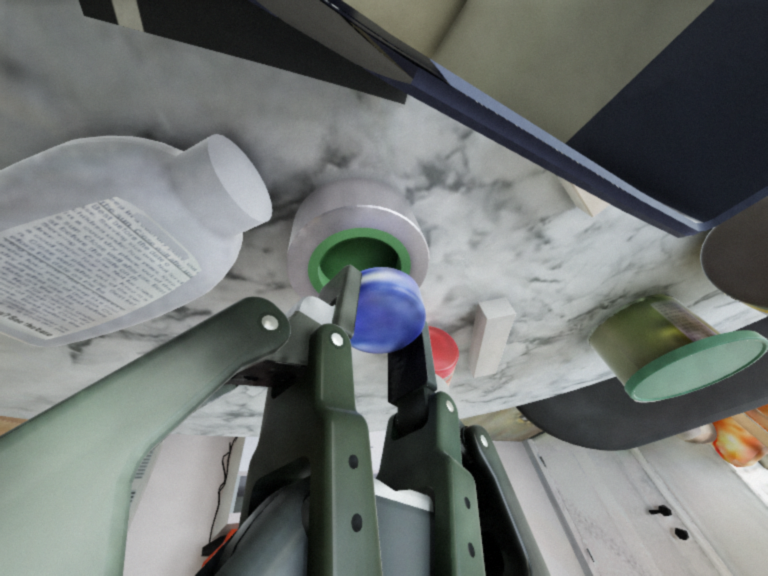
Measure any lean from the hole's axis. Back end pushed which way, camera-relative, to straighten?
Away from the camera.
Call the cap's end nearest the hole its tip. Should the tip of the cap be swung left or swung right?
It should be swung left.
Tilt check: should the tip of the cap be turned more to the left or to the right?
left
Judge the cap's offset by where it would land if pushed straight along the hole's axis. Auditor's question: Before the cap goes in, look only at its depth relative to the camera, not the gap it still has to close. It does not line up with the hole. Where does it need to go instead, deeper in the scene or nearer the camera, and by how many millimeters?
Nearer the camera, 3.4 mm
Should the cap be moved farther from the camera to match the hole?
No
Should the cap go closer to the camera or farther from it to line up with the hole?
Closer
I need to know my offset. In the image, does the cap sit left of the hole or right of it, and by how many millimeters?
Right of it, 7.0 mm
